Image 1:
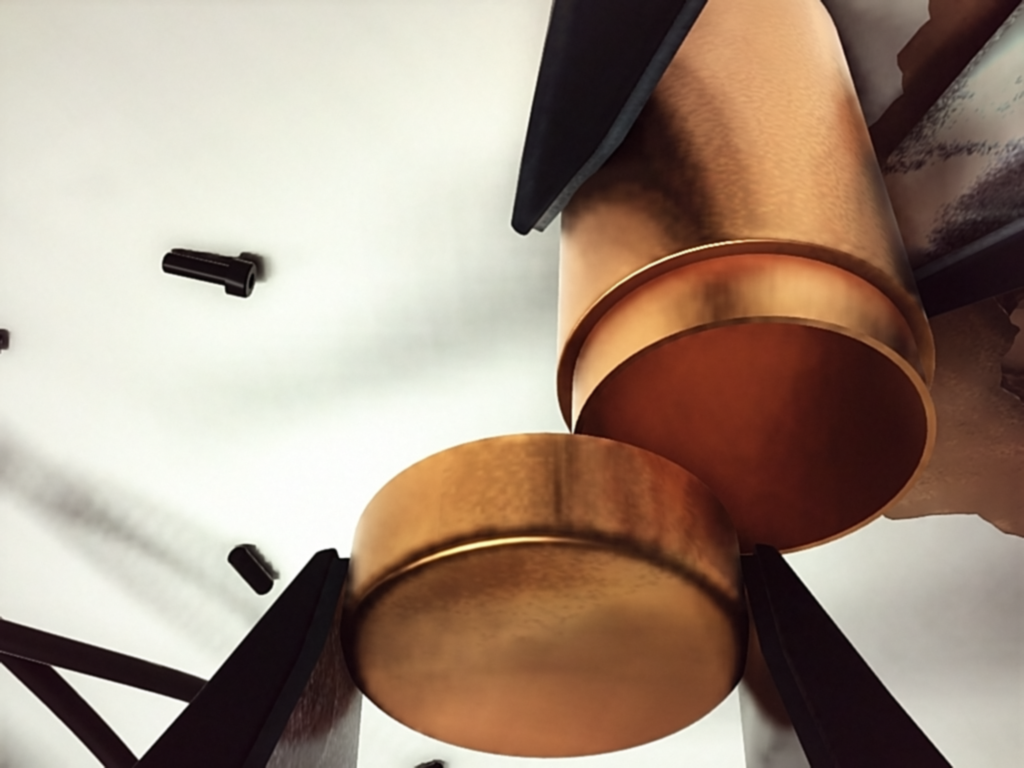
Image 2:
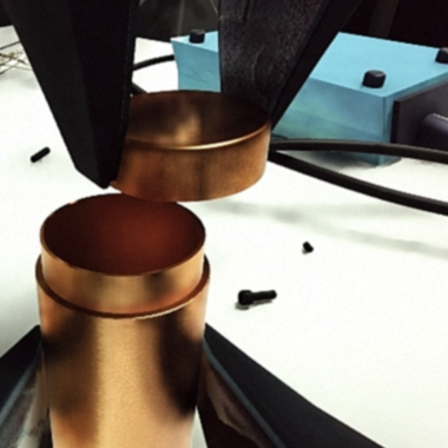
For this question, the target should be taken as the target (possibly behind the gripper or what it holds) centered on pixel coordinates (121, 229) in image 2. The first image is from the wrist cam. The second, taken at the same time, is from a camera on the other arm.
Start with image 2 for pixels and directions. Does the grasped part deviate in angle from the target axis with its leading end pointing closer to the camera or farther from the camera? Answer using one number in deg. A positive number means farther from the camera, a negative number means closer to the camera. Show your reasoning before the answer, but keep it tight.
If it were straight, the grasped part would be seen about 67° from end-on
It's seen about 66° from end-on
Its back end leans 67 - 66 = 1° closer to the camera, so its leading end points farther from the camera
Answer: 1
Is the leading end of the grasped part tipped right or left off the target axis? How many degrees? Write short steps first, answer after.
Leading end at [178, 164]
10 mm back along its center line: [180, 115]
If it were straight, that would be at [181, 115]
The difference has a component of 1.2 px left
At about 5.31 px/mm, that's 1.2 / 5.31 = 0.2 mm
Its back end leans asin(0.2 / 10) = 1° that way, so its leading end points right
Answer: 1° right
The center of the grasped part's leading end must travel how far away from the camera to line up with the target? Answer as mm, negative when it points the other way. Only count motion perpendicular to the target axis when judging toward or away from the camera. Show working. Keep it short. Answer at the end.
Image 2: leading end at [178, 164], target at [121, 229]
Image 1: leading end at [544, 560], target at [750, 450]
Let g be the gap along the axis, d the offset away from image 2's camera, and s the offset to the right in image 2
s ≈ 10.4 mm
In image 2 it looks 13.0 mm out along the axis: 0.87 g + 0.5 d - 0.03 s = 13.0
In image 1 it looks -18.7 mm across the axis (right is positive): -0.7 d - 0.72 s = -18.7
Solving: g = 6.1 mm, d = 16.0 mm
Answer: -16.0
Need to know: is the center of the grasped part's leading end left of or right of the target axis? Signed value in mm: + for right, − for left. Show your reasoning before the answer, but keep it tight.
Leading end at [178, 164], target at [121, 229]
Gap along the axis ≈ 6.1 mm
Pushed straight on, it lands at [176, 191]
Its miss has a component of 53.6 px right
Scale that way ≈ 5.15 px/mm
Offset = 53.6 / 5.15 = 10.4 mm
Answer: 10.4
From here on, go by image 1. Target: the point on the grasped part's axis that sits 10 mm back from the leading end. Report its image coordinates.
[544, 661]
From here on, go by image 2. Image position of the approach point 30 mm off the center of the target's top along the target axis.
[121, 60]
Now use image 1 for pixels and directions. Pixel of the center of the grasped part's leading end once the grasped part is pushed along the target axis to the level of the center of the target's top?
[546, 506]
